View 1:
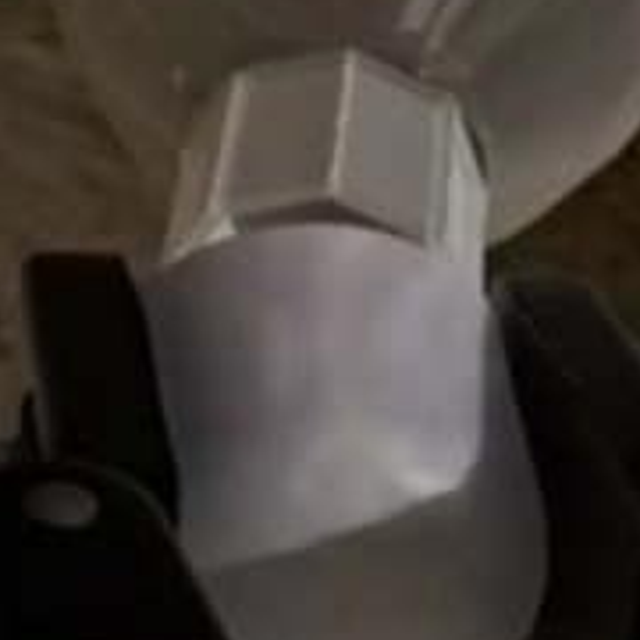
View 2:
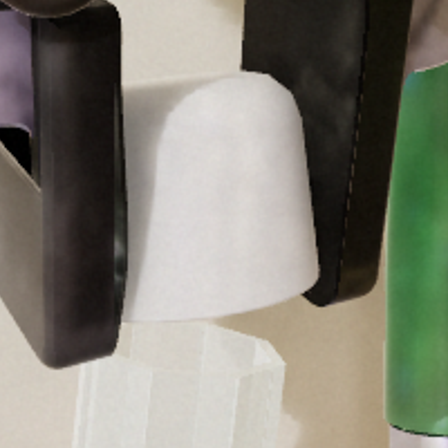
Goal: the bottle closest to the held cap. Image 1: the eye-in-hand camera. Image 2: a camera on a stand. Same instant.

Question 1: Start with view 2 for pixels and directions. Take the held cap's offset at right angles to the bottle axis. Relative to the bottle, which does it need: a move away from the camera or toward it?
toward

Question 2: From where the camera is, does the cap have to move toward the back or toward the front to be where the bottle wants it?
front

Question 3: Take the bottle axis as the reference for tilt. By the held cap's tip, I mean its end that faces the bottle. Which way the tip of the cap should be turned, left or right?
It should be turned to the left.

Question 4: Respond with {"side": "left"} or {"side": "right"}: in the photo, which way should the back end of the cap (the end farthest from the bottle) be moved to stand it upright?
{"side": "right"}

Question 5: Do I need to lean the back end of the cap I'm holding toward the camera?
No.
